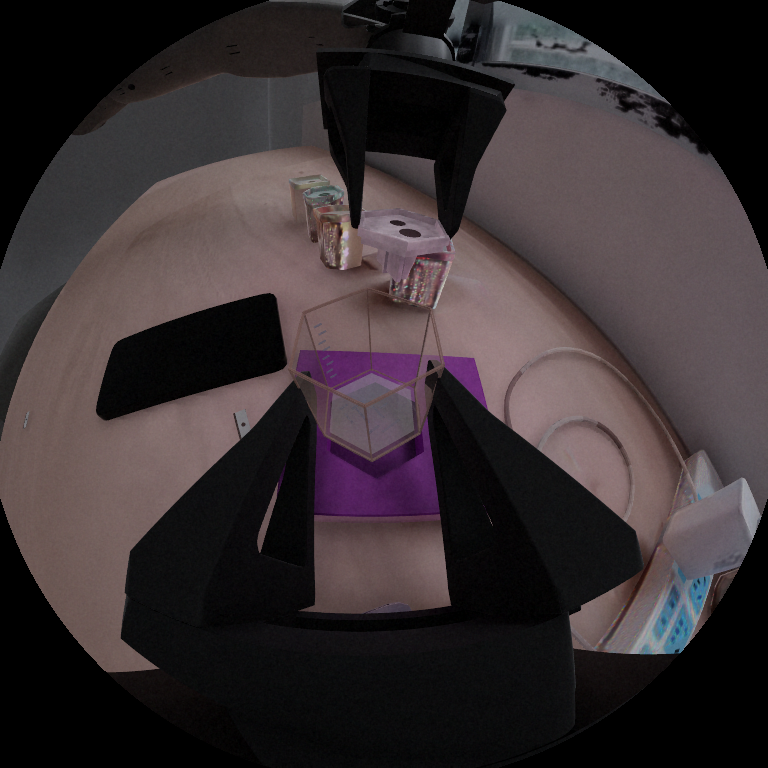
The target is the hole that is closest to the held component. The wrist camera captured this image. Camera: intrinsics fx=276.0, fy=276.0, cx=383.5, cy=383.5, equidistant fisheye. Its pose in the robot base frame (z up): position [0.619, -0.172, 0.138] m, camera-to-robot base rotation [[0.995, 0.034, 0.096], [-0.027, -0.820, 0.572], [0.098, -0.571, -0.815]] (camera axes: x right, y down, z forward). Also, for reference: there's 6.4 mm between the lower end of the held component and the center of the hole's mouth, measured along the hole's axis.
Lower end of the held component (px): (371, 411)
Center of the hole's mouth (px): (375, 426)
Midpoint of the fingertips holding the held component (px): (368, 378)
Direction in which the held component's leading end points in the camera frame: [0.00, 0.58, 0.81]
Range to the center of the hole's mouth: 11.8 cm
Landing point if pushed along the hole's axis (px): (370, 418)
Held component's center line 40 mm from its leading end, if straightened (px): (380, 344)
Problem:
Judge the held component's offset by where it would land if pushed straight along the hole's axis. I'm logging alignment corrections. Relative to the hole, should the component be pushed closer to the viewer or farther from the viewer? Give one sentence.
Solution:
It should be pushed closer to the viewer.
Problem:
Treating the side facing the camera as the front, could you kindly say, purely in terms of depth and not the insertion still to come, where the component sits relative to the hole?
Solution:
Behind it
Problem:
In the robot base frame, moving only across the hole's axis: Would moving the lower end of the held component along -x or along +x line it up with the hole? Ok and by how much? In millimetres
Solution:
+x, 2.0 mm
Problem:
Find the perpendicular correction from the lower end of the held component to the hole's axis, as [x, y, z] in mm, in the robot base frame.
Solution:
[2.0, -3.6, 0.0]
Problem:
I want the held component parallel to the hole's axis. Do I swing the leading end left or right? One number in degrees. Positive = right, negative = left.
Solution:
-5.8
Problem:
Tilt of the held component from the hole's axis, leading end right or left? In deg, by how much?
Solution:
Right, 5.8°
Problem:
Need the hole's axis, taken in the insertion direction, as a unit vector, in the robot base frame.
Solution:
[0.00, 0.00, -1.00]
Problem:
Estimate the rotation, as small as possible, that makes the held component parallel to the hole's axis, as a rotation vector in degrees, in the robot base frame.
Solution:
[1, 6, 0]
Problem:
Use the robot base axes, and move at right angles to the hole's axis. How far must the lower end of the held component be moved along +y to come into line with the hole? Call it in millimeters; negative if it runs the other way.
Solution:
-3.6
